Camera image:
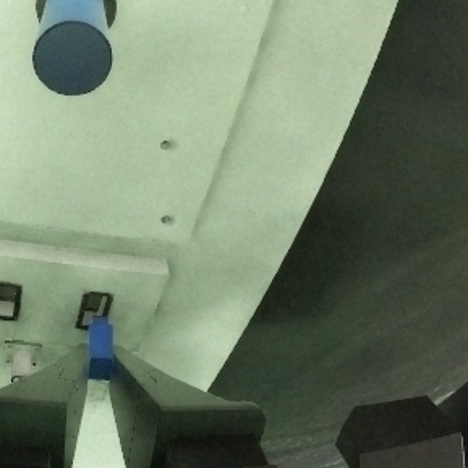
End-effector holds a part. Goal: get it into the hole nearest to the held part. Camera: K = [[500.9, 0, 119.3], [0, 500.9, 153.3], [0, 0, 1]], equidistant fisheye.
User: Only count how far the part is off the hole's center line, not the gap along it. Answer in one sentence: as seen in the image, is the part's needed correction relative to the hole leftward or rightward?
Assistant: Its needed correction is leftward.

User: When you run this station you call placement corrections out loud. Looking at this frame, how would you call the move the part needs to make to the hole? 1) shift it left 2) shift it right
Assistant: 1

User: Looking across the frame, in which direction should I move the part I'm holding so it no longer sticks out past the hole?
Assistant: To the left.

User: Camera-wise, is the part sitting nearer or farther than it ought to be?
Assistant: farther

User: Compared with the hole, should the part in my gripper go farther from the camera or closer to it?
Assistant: It should go closer to the camera.

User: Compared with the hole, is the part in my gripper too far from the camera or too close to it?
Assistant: It's too far from the camera.

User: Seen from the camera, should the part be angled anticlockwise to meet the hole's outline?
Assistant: No

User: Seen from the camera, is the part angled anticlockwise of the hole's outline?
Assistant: Yes

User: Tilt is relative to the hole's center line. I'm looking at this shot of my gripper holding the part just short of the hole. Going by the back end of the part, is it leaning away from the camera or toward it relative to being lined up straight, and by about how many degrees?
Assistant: Toward the camera, 23°
